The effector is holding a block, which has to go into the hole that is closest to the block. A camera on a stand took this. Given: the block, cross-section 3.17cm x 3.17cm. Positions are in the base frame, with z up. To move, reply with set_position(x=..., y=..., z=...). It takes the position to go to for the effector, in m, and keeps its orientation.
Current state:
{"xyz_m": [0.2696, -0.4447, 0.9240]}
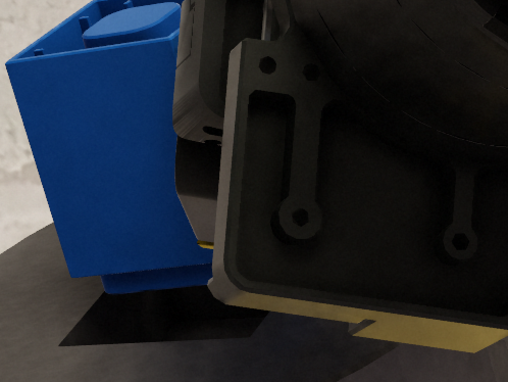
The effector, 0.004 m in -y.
set_position(x=0.2696, y=-0.4487, z=0.9240)
